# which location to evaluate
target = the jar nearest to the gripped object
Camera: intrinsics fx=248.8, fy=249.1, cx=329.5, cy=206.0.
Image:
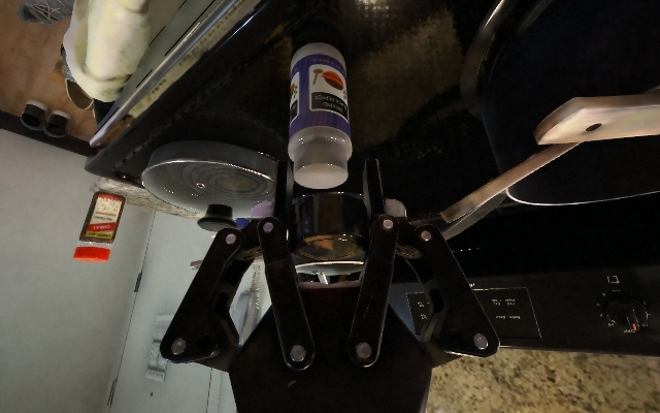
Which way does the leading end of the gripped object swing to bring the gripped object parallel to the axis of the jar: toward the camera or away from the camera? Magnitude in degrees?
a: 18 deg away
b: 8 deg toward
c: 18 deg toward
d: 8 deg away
b

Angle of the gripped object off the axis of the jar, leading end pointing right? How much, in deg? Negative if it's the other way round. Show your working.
Leading end at [327, 213]
20 mm back along its center line: [329, 246]
If it were straight, that would be at [329, 248]
The difference has a component of 0.1 px right
At about 1.84 px/mm, that's 0.1 / 1.84 = 0.1 mm
Its rear end leans asin(0.1 / 20) = 0° that way
=> 0

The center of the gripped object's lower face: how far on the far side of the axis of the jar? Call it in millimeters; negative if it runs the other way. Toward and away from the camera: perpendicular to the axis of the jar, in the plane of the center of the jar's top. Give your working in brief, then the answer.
Leading end at [327, 213], jar at [320, 177]
Gap along the axis ≈ 35.4 mm
Pushed straight on, it lands at [326, 160]
Its miss has a component of 17.1 px toward the camera
Scale that way ≈ 0.74 px/mm
Offset = 17.1 / 0.74 = 23.1 mm
=> -23.1
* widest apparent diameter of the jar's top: 54 px
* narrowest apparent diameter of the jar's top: 25 px
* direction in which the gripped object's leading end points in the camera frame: [-0.04, -0.88, 0.48]
